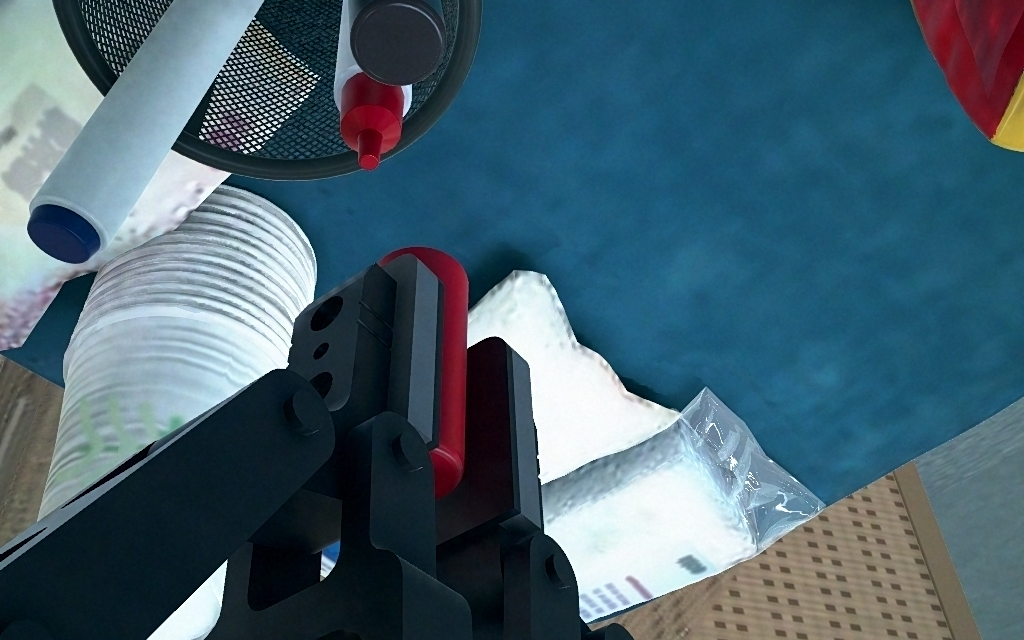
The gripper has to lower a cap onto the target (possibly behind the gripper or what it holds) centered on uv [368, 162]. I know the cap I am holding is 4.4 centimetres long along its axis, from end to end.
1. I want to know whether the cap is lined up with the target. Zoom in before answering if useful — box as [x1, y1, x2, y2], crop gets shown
[270, 70, 550, 350]
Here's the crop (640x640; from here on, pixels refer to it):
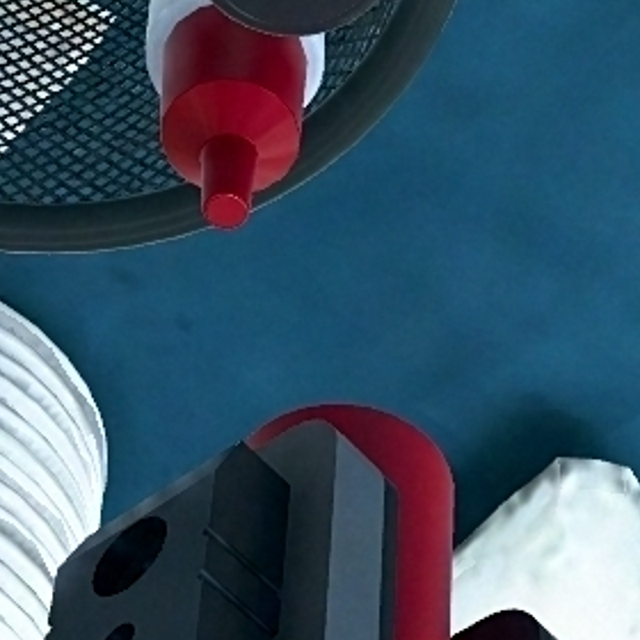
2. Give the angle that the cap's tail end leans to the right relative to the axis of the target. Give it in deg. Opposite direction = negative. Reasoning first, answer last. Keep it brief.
Leading end at x=339, y=491
10 mm back along its center line: x=338, y=578
If it were straight, that would be at x=336, y=579
The difference has a component of 2.1 px to the right
At about 13.52 px/mm, that's 2.1 / 13.52 = 0.2 mm
Its tail end leans asin(0.2 / 10) = 1° that way, so its leading end points to the left
So: +1
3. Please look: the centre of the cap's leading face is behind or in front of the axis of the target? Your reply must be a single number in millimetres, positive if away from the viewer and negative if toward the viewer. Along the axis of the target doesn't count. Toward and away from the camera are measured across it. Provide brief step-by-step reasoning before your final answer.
Leading end at x=339, y=491, target at x=225, y=211
Gap along the axis ≈ 33.0 mm
Pushed straight on, it lands at x=350, y=241
Its miss has a component of 18.7 px away from the viewer
Scale that way ≈ 9.58 px/mm
Offset = 18.7 / 9.58 = 2.0 mm
So: +2.0
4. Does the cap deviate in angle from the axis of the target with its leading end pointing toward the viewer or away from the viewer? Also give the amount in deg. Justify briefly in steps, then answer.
If it were straight, the cap would be seen about 41° from end-on
It's seen about 40° from end-on
Its tail end leans 41 - 40 = 1° toward the viewer, so its leading end points away from the viewer
So: 1° away
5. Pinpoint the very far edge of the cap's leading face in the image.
x=331, y=576
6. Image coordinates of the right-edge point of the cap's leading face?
x=453, y=498
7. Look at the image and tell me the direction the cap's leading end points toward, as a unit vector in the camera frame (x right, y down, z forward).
[-0.05, -0.67, 0.74]
